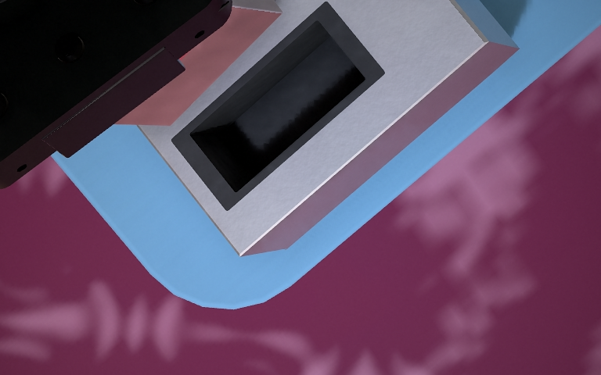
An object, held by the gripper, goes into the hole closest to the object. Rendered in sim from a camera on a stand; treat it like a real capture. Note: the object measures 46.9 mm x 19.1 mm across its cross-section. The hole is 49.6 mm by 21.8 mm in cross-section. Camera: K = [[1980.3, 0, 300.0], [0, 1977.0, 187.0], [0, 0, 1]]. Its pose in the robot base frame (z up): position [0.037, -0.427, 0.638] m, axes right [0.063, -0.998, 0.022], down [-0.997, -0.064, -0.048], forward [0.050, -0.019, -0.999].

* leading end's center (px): (206, 44)
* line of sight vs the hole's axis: 18 degrees
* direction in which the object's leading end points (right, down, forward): [0.48, -0.01, 0.88]
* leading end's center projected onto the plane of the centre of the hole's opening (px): (230, 47)

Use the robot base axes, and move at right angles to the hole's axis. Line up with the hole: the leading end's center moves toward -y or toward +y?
-y

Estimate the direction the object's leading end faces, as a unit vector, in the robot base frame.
[0.09, -0.50, -0.86]

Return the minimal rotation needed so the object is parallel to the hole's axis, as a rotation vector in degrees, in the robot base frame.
[12, 0, 1]

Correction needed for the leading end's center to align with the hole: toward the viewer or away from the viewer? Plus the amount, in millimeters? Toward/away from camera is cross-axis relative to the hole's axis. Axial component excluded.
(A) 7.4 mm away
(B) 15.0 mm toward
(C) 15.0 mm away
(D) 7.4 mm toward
B

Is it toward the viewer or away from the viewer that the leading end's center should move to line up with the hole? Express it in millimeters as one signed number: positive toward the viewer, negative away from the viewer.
+15.0

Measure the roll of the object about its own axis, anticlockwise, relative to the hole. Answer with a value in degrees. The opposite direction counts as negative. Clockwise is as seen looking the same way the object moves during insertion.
0

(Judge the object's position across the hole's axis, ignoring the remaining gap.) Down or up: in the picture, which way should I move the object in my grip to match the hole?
down

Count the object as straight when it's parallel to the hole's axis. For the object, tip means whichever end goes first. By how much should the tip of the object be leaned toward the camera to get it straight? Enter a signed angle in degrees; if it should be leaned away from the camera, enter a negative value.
-12°
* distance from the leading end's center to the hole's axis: 21.5 mm
